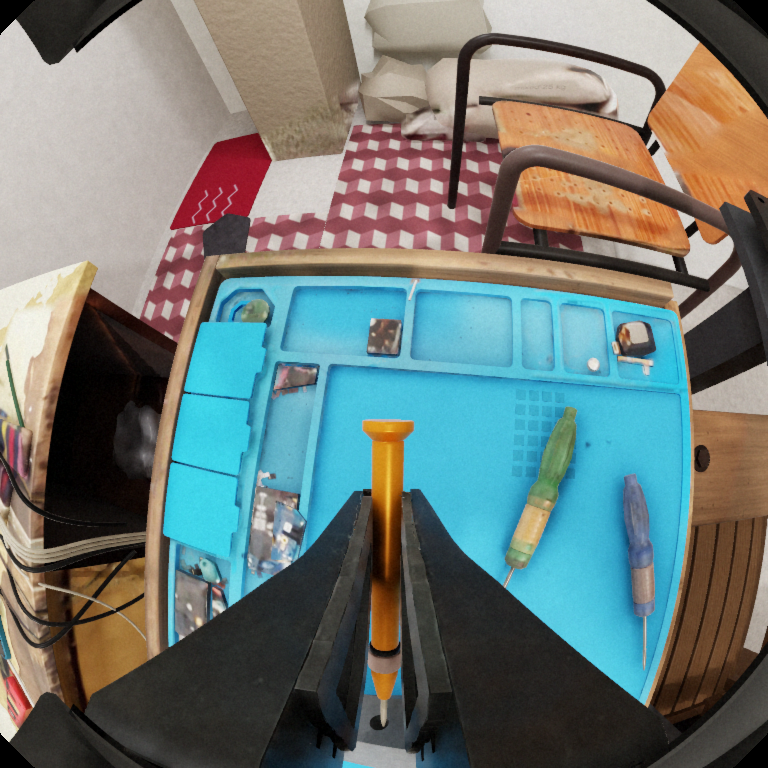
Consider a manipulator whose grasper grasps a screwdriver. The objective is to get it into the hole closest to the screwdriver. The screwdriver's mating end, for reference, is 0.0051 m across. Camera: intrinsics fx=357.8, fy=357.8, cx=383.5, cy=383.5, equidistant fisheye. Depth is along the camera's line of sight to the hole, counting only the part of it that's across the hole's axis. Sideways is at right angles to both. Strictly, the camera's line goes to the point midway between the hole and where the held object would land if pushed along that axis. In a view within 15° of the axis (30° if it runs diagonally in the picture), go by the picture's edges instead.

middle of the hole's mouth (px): (379, 722)
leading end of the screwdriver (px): (383, 725)
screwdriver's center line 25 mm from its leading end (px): (384, 682)
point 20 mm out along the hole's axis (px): (365, 701)
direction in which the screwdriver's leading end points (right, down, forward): [-0.01, 1.00, -0.05]
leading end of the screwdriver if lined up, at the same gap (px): (374, 716)
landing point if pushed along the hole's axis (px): (387, 732)

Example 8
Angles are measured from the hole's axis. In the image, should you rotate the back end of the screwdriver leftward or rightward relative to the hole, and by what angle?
Leftward, 18.3°

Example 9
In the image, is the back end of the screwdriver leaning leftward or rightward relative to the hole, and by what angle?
Rightward, 18.3°

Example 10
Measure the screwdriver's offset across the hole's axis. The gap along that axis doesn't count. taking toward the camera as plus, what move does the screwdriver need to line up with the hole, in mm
-6 mm

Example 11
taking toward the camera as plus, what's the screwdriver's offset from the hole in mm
+6 mm

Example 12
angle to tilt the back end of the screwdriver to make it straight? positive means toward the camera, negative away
+7.3°

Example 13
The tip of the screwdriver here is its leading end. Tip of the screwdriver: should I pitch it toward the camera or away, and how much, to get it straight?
Away, 7.3°
